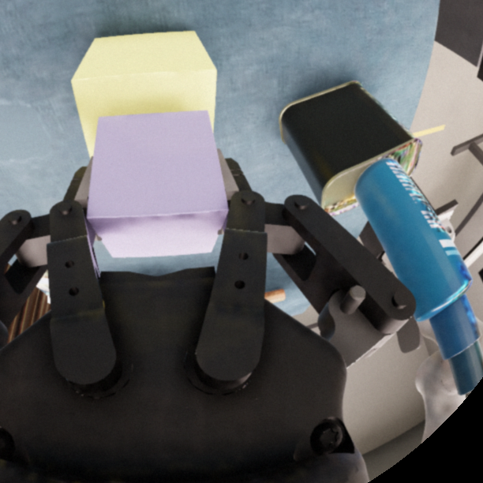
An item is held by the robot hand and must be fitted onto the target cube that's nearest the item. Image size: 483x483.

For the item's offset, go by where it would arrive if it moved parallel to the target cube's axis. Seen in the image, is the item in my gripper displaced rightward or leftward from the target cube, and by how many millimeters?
Rightward, 3.6 mm
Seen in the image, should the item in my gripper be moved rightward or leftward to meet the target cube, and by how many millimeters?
Leftward, 3.6 mm
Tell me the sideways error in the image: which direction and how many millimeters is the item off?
Right, 3.6 mm
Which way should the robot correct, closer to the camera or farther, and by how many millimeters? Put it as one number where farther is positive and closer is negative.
-3.0 mm
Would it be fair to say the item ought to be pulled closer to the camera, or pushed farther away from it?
pulled
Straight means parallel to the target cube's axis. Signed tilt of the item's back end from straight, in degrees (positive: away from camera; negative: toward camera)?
+13°
